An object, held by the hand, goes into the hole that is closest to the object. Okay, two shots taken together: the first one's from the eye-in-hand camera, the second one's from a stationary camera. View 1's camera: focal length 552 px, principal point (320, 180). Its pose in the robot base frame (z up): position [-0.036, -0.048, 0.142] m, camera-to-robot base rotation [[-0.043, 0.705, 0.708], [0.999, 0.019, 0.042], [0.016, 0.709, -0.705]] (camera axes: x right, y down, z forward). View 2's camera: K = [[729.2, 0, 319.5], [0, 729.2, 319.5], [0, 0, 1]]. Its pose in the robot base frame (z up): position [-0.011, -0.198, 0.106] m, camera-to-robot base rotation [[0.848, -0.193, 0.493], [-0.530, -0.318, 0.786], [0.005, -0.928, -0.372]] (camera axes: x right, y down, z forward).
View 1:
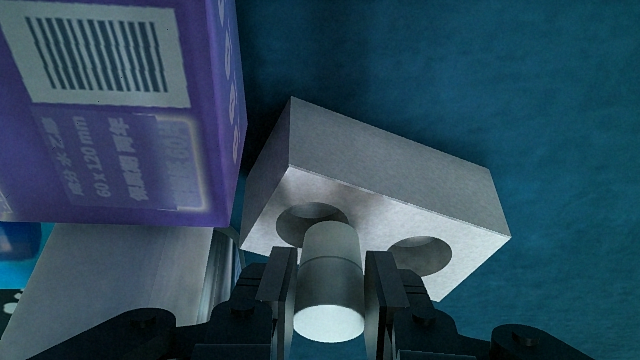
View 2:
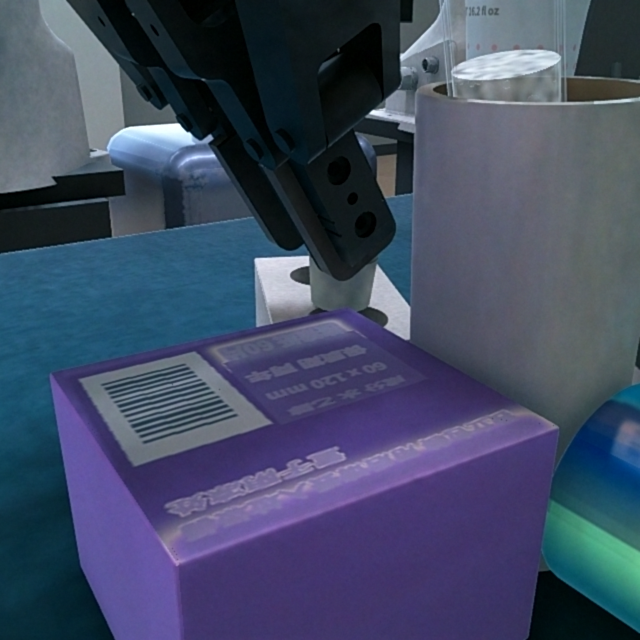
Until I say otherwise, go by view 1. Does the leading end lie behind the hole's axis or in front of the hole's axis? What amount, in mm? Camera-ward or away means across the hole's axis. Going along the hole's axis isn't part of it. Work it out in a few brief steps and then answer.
View 1: leading end at (331, 237), hole at (312, 226)
View 2: leading end at (340, 301), hole at (347, 318)
Let g be the gap along the axis, d the offset away from view 1's camera, and s the offset to the right in view 1
s ≈ 5.9 mm
In view 1 it looks 3.3 mm out along the axis: 0.77 g + 0.64 d - 0.01 s = 3.3
In view 2 it looks -2.1 mm across the axis (right is positive): 0.79 d - 0.61 s = -2.1
Solving: g = 2.8 mm, d = 1.9 mm
Final answer: Behind, 1.9 mm
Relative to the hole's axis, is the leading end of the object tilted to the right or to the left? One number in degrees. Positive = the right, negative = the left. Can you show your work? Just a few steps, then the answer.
Leading end at (331, 237)
30 mm back along its center line: (328, 325)
If it were straight, that would be at (335, 324)
The difference has a component of 6.5 px to the left
At about 3.7 px/mm, that's 6.5 / 3.7 = 1.8 mm
Its rear end leans asin(1.8 / 30) = 3° that way, so its leading end points to the right
Final answer: 3
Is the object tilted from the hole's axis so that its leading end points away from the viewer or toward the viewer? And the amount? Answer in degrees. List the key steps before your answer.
If it were straight, the object would be seen about 51° from end-on
It's seen about 52° from end-on
Its rear end leans 52 - 51 = 1° away from the viewer, so its leading end points toward the viewer
Final answer: Toward, 1°
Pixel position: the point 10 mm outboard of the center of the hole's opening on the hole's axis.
(312, 252)
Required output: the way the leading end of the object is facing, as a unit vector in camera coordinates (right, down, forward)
[0.04, -0.72, 0.69]
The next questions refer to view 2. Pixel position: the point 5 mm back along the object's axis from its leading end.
(341, 285)
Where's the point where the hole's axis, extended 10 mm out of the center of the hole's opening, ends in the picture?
(348, 284)
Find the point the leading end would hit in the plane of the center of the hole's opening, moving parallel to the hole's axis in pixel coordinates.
(340, 310)
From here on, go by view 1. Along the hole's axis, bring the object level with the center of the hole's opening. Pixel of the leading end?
(331, 230)
